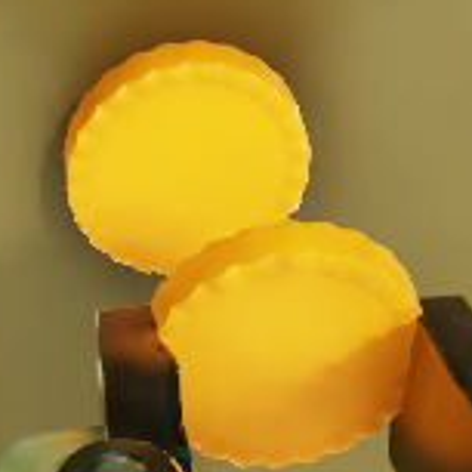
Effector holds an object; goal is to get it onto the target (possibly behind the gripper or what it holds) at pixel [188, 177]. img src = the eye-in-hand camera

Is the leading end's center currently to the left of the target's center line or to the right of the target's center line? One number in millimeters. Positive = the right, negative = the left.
+6.0
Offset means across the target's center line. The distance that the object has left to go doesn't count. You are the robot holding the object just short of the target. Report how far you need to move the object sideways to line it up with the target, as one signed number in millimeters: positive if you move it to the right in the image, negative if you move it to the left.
-6.0 mm
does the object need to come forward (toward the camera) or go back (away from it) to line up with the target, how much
forward, 3.6 mm
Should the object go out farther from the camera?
No
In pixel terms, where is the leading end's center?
[277, 331]
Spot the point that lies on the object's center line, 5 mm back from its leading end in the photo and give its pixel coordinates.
[283, 360]
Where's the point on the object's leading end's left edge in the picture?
[143, 363]
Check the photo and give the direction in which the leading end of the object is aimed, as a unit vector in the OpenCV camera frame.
[0.00, -0.71, 0.70]
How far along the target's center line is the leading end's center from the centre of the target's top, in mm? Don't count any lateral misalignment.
31.1 mm
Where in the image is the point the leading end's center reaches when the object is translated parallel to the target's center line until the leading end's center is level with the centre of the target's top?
[238, 186]
